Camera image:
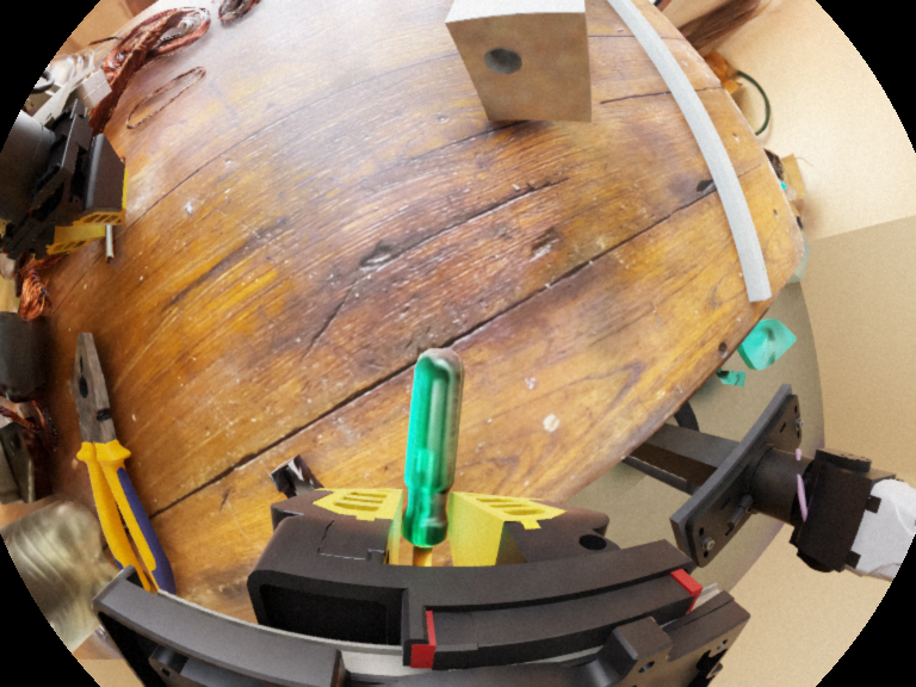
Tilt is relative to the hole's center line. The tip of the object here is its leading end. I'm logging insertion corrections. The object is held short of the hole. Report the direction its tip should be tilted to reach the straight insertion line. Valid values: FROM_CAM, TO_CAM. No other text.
TO_CAM

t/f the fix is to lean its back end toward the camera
false

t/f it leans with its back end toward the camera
true

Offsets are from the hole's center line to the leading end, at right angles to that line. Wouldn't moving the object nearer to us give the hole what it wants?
No

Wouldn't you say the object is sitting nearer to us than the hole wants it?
Yes

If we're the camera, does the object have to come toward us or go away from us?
away from us

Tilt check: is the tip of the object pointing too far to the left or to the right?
left

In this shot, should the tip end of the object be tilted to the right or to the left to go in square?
It should be tilted to the right.

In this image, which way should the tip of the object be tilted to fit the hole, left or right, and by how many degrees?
Right, 5 degrees
